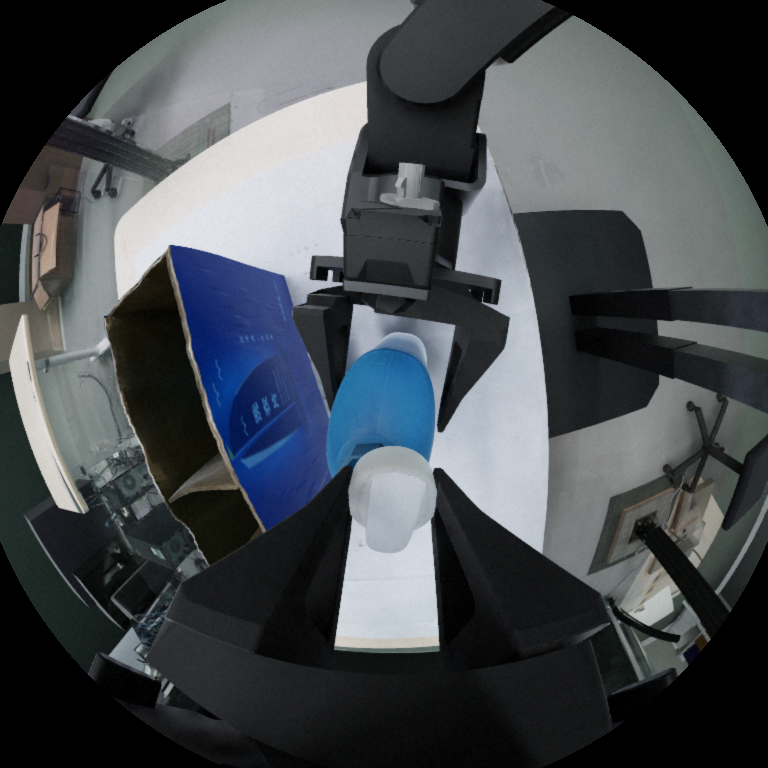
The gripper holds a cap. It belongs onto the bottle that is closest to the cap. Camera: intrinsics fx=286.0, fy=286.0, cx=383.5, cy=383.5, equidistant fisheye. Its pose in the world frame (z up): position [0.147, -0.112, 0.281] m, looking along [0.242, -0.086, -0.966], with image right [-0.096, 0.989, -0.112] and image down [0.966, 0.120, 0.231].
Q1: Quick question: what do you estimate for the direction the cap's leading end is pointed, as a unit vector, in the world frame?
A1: [-0.06, -0.09, -0.99]

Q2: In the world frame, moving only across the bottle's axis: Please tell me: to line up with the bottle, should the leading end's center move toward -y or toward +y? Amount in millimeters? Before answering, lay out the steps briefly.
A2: Move to the right ≈ -9.2 mm, along [0.10, 1.00, 0.00]
Move away from the viewer ≈ 4.9 mm, along [1.00, -0.10, 0.00]
y: -9.2 × 1.0 + 4.9 × -0.1 = -9.7 mm
Answer: 9.7 mm -y

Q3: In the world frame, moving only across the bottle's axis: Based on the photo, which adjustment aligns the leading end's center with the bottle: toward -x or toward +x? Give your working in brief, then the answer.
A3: Move to the right ≈ -9.2 mm, along [0.10, 1.00, 0.00]
Move away from the viewer ≈ 4.9 mm, along [1.00, -0.10, 0.00]
x: -9.2 × 0.1 + 4.9 × 1.0 = 4.0 mm
Answer: +x

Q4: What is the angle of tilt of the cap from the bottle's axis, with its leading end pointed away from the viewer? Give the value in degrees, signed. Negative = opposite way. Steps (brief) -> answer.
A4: Leading end at [392, 480]
20 mm back along its center line: [392, 515]
If it were straight, that would be at [387, 512]
The difference has a component of 2.4 px away from the viewer
At about 2.28 px/mm, that's 2.4 / 2.28 = 1.1 mm
Its back end leans asin(1.1 / 20) = 3° that way, so its leading end points toward the viewer
Answer: -3

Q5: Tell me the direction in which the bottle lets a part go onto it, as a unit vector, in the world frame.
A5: [0.00, 0.00, -1.00]

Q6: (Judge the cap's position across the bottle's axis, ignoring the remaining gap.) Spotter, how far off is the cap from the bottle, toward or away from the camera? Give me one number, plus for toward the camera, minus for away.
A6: +4.9 mm

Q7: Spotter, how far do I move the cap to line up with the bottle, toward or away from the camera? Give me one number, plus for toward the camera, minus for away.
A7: -4.9 mm

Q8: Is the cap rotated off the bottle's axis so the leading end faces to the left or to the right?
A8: left

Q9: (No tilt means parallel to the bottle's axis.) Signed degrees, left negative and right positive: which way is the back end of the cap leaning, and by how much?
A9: +5°

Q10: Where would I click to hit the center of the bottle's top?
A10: [368, 482]

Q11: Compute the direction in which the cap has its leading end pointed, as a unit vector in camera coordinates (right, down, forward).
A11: [0.03, -0.30, 0.95]

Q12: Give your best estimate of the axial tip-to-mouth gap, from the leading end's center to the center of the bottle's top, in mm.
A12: 2.4

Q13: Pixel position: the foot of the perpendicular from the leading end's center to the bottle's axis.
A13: [367, 485]

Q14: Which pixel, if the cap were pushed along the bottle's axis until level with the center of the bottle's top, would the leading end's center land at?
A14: [393, 477]
